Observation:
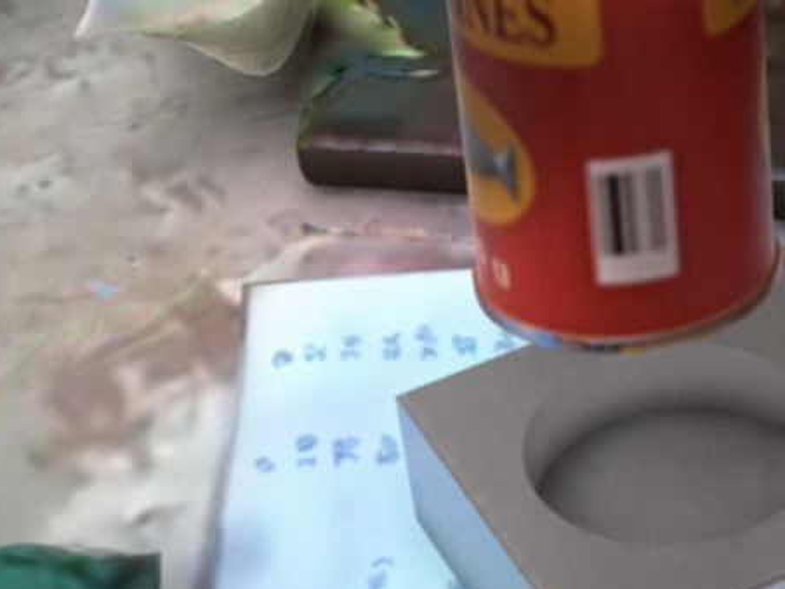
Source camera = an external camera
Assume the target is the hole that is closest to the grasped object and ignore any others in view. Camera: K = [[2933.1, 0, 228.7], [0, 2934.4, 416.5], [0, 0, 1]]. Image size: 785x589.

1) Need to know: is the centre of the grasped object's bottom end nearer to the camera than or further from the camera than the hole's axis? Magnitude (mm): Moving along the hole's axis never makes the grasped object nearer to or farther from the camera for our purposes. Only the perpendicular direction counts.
3.5 mm further

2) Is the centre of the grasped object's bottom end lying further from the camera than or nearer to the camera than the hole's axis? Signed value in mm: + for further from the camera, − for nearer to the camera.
3.5

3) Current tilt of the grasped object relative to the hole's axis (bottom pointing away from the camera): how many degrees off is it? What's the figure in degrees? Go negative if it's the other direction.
-8

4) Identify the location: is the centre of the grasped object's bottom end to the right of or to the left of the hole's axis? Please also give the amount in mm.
5.4 mm left

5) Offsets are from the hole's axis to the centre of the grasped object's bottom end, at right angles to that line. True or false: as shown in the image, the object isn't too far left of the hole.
False
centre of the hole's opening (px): (672, 440)
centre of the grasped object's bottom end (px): (626, 273)
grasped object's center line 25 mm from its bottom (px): (615, 151)
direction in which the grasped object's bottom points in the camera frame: [0.14, 0.83, 0.54]

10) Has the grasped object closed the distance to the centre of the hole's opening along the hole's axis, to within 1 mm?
no
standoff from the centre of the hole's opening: 37.9 mm
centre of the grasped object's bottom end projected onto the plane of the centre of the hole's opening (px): (642, 430)
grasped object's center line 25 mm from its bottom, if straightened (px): (614, 162)
